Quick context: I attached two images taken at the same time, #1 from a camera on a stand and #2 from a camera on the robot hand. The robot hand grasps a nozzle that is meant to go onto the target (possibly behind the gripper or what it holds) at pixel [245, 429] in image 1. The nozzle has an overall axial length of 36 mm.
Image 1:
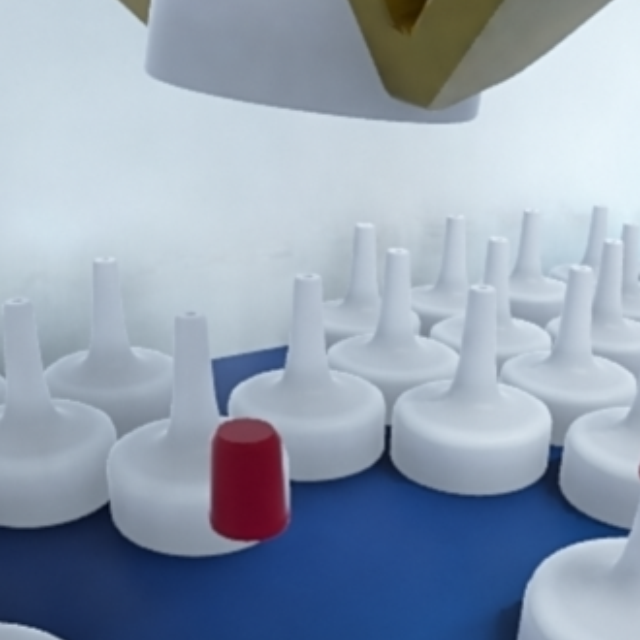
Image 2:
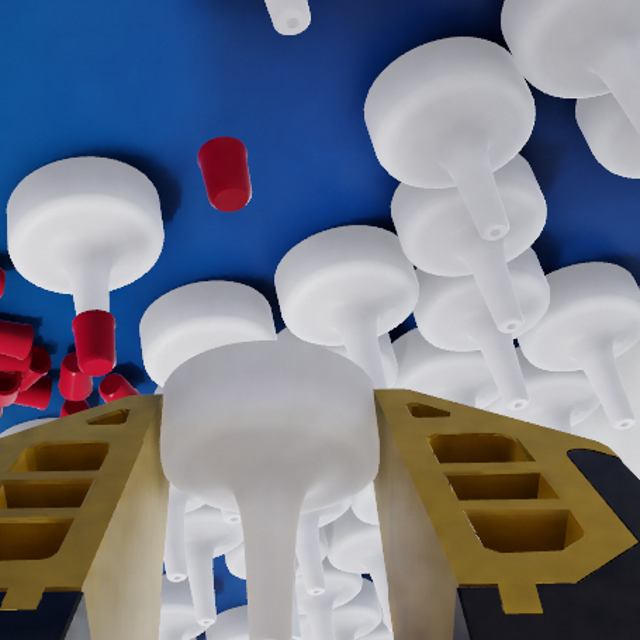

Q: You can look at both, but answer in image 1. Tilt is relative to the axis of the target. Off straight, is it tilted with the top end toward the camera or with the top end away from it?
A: Top toward
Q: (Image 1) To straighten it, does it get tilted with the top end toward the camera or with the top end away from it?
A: Top away
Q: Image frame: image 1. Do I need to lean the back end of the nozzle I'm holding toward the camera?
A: No.
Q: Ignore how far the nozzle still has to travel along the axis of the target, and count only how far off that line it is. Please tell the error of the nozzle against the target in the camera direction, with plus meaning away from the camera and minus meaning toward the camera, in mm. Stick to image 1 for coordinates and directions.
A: +5.3 mm
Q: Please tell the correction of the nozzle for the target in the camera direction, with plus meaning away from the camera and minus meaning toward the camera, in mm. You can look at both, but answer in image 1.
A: -5.3 mm
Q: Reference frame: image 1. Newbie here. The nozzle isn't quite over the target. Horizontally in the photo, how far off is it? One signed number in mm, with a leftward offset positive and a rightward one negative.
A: -6.2 mm
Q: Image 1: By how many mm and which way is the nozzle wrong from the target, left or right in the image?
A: 6.2 mm right
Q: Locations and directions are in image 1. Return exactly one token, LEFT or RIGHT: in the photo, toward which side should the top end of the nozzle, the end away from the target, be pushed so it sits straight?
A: LEFT
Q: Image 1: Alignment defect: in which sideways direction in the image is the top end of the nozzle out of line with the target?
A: Right
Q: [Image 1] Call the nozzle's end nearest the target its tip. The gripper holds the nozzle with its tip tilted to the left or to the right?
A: The tip is tilted to the left.
